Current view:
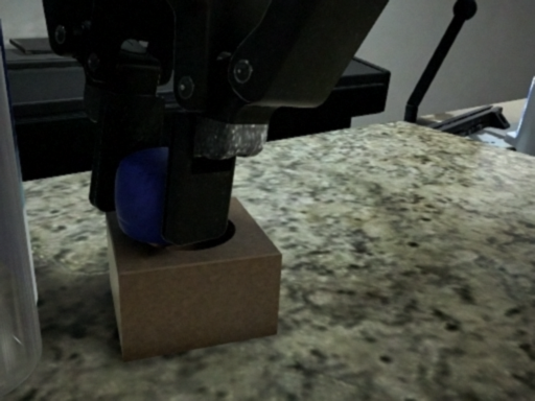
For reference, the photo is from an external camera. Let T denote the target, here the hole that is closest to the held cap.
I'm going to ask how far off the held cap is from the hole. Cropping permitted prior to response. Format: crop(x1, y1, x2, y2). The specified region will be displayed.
crop(60, 60, 310, 310)
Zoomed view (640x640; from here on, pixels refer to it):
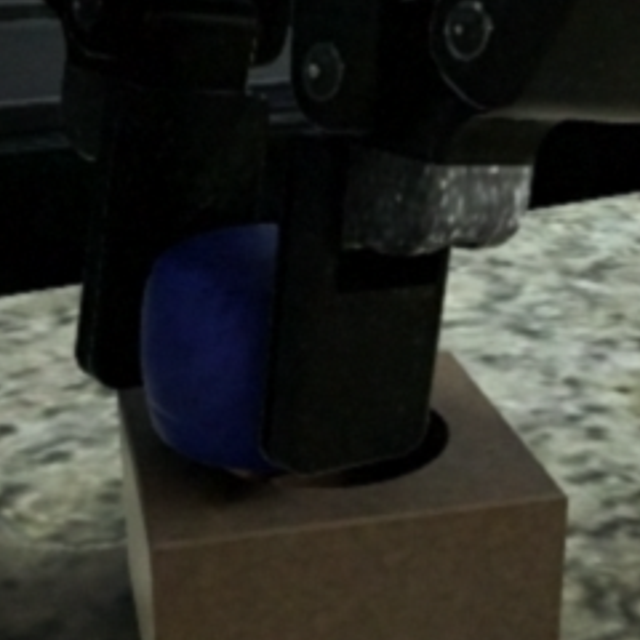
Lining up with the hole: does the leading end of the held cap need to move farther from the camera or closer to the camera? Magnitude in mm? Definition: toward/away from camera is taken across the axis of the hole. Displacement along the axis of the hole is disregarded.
farther, 2.5 mm
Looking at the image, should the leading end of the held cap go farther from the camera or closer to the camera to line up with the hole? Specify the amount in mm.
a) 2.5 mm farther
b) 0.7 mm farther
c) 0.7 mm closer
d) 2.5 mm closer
a
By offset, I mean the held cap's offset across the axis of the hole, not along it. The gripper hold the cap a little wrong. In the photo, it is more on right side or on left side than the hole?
Left side
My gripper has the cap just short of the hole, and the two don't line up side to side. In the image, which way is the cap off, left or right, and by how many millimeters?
Left, 6.7 mm
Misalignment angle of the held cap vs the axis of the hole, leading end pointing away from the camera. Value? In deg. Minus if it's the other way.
1
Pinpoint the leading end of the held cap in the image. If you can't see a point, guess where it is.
[274, 422]
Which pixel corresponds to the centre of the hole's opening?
[327, 432]
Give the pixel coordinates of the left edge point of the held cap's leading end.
[154, 425]
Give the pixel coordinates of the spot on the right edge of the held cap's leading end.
[390, 418]
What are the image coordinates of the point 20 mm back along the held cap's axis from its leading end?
[269, 275]
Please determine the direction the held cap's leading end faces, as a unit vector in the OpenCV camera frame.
[-0.04, 0.92, 0.39]
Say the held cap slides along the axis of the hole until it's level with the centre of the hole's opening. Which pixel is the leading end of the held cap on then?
[274, 441]
